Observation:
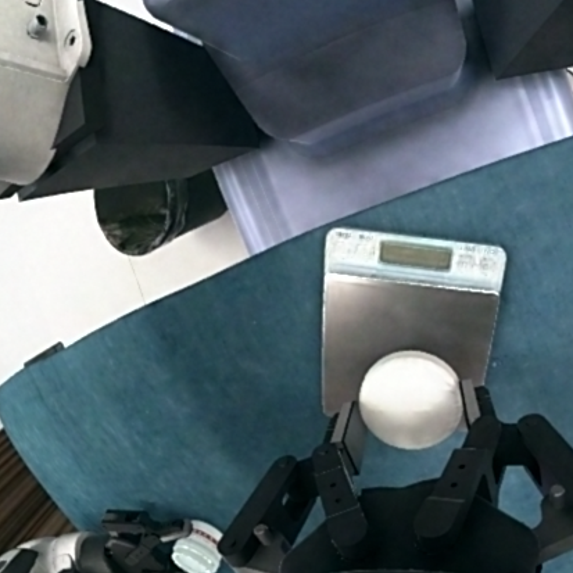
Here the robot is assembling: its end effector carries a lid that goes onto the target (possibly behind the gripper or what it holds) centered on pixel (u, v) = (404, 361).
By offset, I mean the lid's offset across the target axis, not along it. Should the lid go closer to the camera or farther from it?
Closer

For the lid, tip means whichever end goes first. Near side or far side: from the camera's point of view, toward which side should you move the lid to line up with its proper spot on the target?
Near side

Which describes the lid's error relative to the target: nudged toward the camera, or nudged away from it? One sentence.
It's nudged away from the camera.

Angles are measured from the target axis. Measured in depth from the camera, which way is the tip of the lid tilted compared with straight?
Away from the camera

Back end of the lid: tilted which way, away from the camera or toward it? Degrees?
Toward the camera, 8.6°

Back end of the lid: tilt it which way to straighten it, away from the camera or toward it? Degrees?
Away from the camera, 8.6°

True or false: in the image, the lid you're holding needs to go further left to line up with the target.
True
